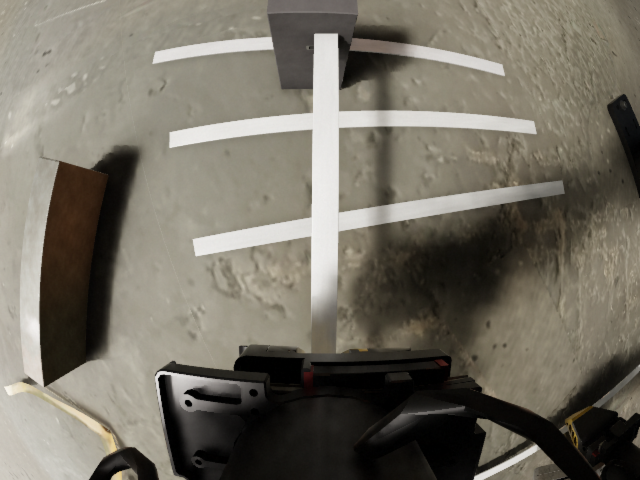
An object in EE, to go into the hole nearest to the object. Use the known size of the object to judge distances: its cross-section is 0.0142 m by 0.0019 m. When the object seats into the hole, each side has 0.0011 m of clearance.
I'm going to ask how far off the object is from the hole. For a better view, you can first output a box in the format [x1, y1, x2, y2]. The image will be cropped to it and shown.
[270, 0, 370, 100]
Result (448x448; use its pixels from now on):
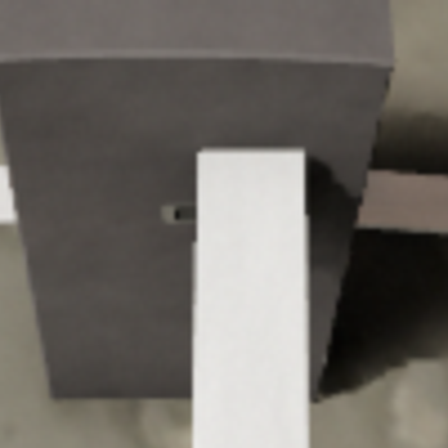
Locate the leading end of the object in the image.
(251, 154)
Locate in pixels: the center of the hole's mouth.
(231, 214)
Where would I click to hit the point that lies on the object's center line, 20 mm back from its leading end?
(251, 275)
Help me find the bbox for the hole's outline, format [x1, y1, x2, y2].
[174, 206, 289, 223]
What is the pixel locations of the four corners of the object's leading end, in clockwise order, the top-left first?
(198, 151), (305, 151), (305, 158), (198, 159)
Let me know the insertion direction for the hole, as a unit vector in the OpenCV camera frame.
[0.00, -1.00, -0.02]
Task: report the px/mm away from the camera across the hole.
3.8
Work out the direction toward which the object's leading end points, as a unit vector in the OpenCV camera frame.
[0.01, -1.00, -0.08]
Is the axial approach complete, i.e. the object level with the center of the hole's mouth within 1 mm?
yes
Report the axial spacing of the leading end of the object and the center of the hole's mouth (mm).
0.6
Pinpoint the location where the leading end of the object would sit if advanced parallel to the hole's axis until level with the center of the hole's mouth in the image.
(251, 151)
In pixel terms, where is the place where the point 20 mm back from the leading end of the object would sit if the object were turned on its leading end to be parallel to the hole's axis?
(252, 271)
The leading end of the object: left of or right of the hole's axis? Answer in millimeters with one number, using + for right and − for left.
2.8
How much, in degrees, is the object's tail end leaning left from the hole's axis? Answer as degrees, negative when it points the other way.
1
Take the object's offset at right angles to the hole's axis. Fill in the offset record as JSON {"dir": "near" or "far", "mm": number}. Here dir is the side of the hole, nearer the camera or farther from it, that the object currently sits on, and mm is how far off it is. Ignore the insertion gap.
{"dir": "near", "mm": 15.7}
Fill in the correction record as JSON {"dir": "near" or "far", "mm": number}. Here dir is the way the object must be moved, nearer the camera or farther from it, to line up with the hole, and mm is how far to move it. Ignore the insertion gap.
{"dir": "far", "mm": 15.7}
